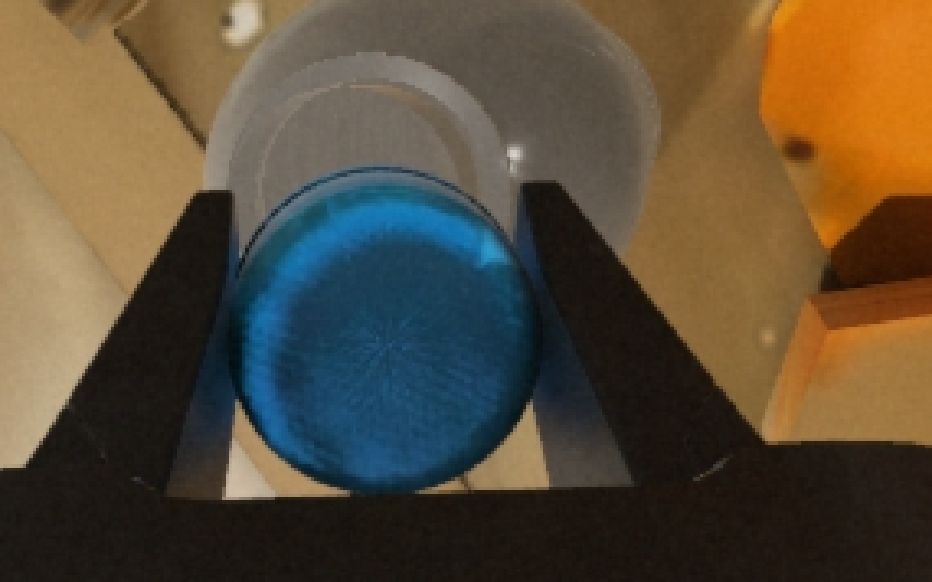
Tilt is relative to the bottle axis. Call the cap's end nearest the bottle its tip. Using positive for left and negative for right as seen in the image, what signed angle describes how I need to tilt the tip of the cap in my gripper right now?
-12°
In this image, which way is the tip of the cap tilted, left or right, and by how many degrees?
Left, 12 degrees
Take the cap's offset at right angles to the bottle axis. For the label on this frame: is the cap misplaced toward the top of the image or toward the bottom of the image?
Bottom
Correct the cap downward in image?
No
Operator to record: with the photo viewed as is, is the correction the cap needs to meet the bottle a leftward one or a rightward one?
Leftward
